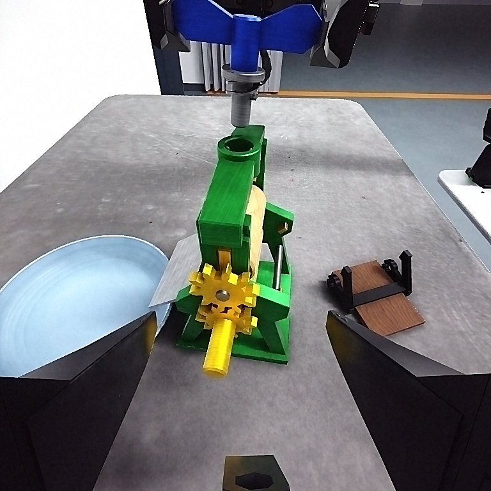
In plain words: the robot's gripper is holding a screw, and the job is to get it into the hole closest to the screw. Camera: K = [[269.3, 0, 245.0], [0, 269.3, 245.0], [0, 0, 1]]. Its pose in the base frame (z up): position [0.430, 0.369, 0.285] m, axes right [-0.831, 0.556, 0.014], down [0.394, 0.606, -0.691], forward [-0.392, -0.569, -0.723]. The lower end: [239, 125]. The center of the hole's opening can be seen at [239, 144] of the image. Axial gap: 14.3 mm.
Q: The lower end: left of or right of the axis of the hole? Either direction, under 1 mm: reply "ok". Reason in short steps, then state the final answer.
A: Lower end at [239, 125], hole at [239, 144]
Gap along the axis ≈ 14.3 mm
Pushed straight in, it lands at [239, 146]
Its miss has a component of 0.6 px right
Scale that way ≈ 1.49 px/mm
Offset = 0.6 / 1.49 = 0.4 mm
Answer: ok
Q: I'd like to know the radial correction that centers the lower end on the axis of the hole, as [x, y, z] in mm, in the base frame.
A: [-1.5, -3.0, 0.0]
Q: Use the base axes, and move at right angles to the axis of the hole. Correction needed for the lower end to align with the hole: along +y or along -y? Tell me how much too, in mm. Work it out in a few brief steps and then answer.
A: Move right ≈ -0.4 mm, along [-0.84, 0.54, 0.00]
Move farther from the camera ≈ 3.3 mm, along [-0.54, -0.84, 0.00]
y: -0.4 × 0.54 + 3.3 × -0.84 = -3.0 mm
Answer: 3.0 mm -y
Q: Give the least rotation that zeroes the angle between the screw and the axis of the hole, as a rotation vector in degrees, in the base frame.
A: [1, 4, 0]
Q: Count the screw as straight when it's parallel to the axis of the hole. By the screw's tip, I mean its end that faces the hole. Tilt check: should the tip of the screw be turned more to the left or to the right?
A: right
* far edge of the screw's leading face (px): [239, 121]
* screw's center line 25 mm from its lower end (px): [242, 79]
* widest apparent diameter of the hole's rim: 30 px
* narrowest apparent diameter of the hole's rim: 14 px
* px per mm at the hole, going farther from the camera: 0.7
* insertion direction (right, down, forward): [-0.01, 0.69, 0.72]
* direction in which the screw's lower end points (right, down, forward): [-0.09, 0.70, 0.71]
